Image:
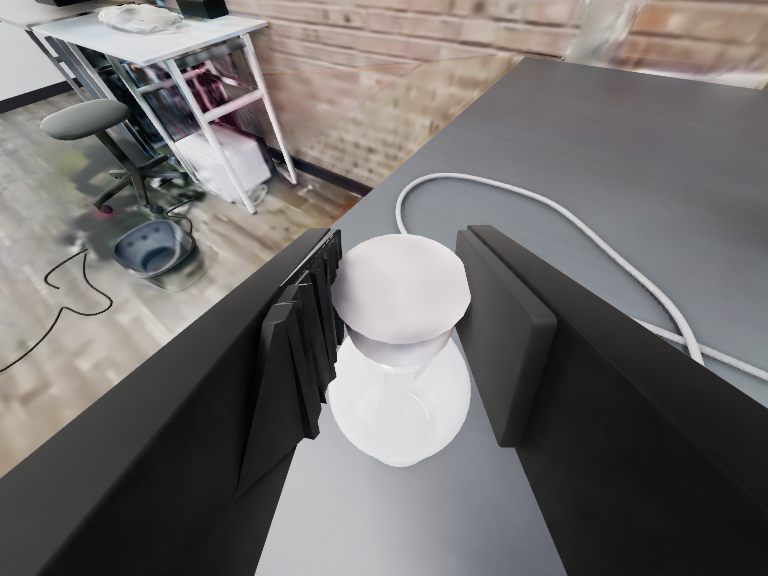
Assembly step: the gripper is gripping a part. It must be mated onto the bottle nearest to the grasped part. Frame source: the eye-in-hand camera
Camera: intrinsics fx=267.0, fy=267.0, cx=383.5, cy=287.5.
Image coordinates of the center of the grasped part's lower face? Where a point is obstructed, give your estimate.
[399, 315]
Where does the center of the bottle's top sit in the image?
[397, 336]
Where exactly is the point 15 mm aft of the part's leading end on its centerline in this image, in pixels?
[399, 283]
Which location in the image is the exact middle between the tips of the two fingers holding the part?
[398, 273]
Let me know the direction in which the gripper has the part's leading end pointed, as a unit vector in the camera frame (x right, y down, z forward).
[0.03, 0.62, 0.79]
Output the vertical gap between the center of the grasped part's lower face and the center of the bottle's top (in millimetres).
15.5 mm
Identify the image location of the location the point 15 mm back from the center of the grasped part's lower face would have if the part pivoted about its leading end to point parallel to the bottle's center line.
[399, 286]
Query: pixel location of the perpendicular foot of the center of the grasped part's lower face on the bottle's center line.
[397, 314]
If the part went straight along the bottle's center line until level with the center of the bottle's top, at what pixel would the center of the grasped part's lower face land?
[399, 337]
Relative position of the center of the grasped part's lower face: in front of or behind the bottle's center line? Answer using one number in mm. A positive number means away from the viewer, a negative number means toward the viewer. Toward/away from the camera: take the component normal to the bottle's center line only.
-0.4
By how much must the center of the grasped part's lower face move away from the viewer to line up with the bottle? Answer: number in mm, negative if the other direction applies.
0.4
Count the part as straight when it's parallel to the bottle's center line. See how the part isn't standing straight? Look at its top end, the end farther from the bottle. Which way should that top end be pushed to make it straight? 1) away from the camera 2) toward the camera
2
